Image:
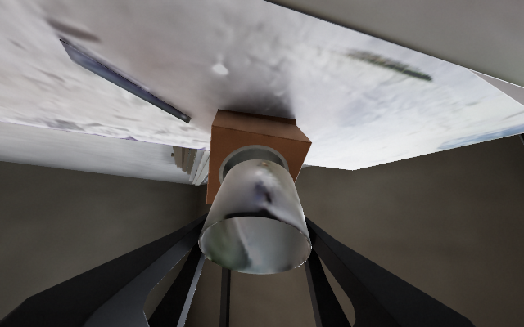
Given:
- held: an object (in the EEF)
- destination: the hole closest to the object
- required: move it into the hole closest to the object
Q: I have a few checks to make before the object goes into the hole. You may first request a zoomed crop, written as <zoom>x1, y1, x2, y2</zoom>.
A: <zoom>160, 80, 360, 280</zoom>
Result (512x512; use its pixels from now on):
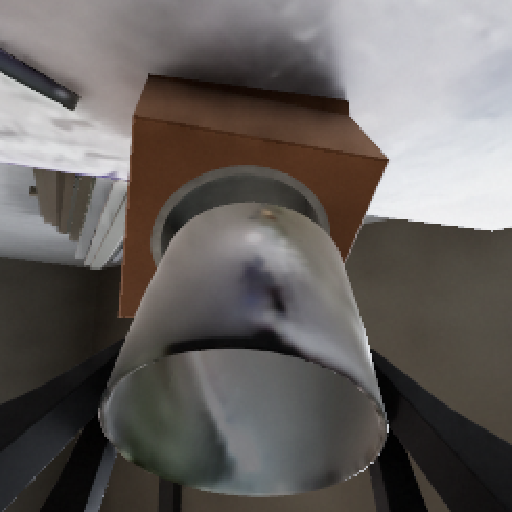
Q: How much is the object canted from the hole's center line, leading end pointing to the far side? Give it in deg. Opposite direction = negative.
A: -1
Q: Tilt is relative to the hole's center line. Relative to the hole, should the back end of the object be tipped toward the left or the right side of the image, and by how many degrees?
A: Toward the right side, 9 degrees
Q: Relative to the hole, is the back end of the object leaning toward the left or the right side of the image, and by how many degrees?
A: Toward the left side, 9 degrees
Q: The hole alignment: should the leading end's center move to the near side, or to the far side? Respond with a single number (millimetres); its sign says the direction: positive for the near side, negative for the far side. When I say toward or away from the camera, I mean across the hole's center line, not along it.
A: -13.8
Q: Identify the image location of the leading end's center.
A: (254, 273)
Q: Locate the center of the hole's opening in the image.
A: (243, 246)
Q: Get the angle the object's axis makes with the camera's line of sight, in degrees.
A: 44°
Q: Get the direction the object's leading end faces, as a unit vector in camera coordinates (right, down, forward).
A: [0.03, -0.58, 0.82]
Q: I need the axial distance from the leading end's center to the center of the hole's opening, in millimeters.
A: 32.6 mm
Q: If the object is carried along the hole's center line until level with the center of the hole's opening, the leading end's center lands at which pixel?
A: (245, 218)
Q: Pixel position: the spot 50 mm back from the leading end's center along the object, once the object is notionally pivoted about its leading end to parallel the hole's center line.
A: (279, 418)
